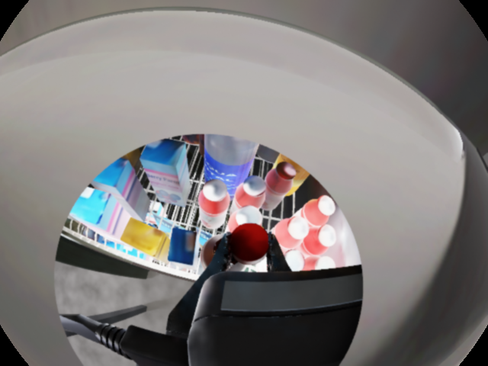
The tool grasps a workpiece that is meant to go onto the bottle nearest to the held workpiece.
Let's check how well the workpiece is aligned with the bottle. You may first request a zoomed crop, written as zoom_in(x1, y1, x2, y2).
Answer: zoom_in(200, 200, 300, 300)
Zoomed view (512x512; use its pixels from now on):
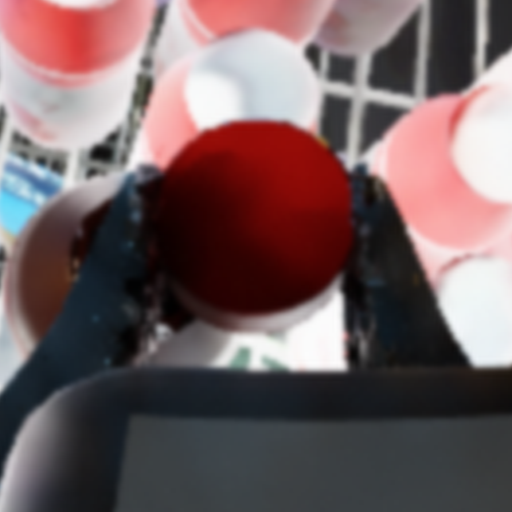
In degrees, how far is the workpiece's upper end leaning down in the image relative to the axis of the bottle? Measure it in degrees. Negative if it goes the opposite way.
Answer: 0
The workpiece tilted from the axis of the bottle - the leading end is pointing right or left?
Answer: Right
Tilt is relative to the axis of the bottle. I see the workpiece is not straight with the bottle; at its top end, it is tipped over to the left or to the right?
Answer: It is tipped to the left.
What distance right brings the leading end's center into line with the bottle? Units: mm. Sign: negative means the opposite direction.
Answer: -15
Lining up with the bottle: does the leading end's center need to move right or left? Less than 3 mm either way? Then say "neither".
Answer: Left
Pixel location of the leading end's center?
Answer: (254, 235)
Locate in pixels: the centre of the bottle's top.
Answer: (148, 253)
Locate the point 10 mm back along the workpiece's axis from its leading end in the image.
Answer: (255, 222)
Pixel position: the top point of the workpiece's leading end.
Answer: (253, 140)
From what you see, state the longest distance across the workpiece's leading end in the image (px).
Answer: 202 px
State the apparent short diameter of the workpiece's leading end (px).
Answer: 193 px
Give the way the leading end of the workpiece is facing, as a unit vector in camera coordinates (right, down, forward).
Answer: [0.01, 0.50, 0.87]
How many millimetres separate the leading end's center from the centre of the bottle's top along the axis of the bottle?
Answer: Can't tell exactly from nearly end-on: roughly 1 to 18 mm. A side view would help.
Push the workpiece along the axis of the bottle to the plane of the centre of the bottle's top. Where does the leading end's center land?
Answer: (238, 251)
